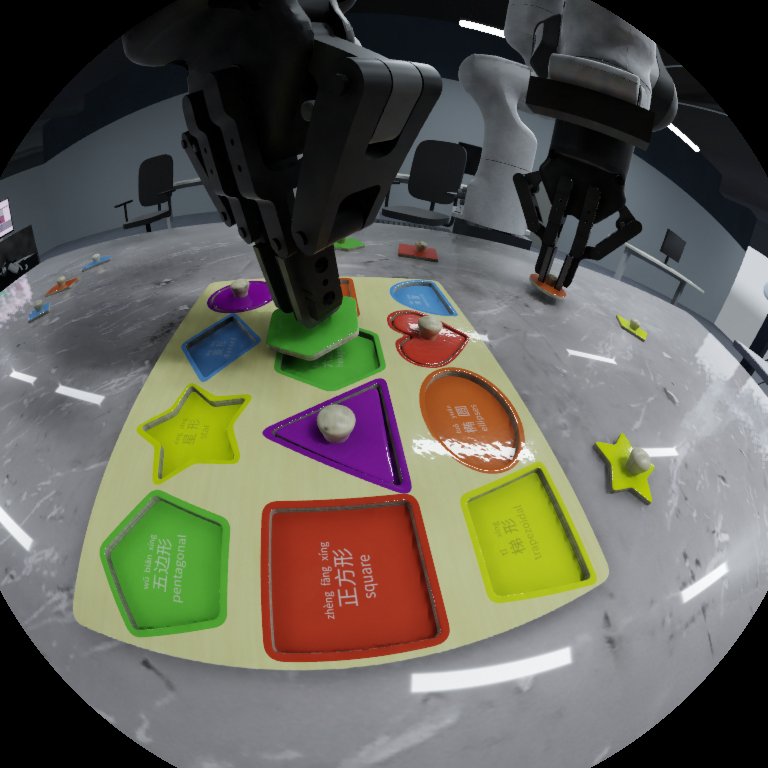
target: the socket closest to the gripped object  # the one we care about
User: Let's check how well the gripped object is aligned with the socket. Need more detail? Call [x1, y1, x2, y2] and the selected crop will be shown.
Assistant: [230, 230, 440, 440]
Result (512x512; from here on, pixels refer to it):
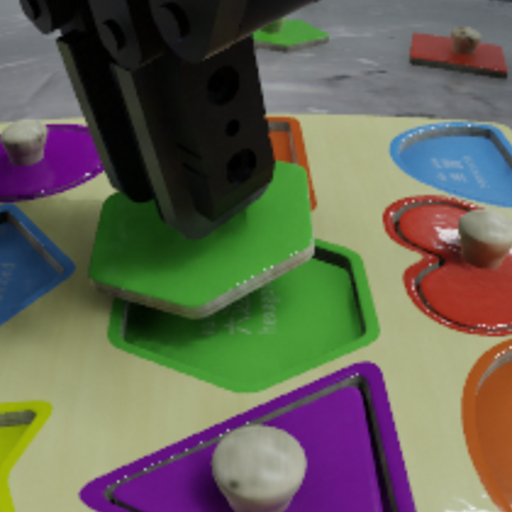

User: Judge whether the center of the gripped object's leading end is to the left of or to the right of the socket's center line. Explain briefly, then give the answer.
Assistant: Leading end at [203, 230], socket at [242, 292]
Gap along the axis ≈ 8.8 mm
Pushed straight in, it lands at [204, 266]
Its miss has a component of 36.8 px to the left
Scale that way ≈ 4.88 px/mm
Offset = 36.8 / 4.88 = 7.5 mm
So: left

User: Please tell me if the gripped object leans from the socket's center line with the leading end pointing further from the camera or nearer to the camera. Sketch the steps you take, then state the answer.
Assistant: Leading end at [203, 230]
10 mm back along its center line: [193, 191]
If it were straight, that would be at [202, 186]
The difference has a component of 3.2 px nearer to the camera
At about 2.39 px/mm, that's 3.2 / 2.39 = 1.3 mm
Its back end leans asin(1.3 / 10) = 7° that way, so its leading end points further from the camera
So: further

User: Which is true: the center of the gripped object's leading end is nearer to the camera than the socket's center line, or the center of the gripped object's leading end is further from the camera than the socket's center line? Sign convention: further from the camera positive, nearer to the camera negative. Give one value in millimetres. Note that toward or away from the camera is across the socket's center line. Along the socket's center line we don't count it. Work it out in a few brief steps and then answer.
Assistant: Leading end at [203, 230], socket at [242, 292]
Gap along the axis ≈ 8.8 mm
Pushed straight in, it lands at [204, 266]
Its miss has a component of 27.3 px further from the camera
Scale that way ≈ 2.79 px/mm
Offset = 27.3 / 2.79 = 9.8 mm
So: 9.8

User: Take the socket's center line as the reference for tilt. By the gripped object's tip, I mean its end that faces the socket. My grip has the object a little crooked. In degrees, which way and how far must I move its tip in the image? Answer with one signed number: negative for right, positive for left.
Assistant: 11°
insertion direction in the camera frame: [-0.11, 0.74, 0.66]
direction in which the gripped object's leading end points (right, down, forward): [0.05, 0.62, 0.78]
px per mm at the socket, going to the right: 5.0
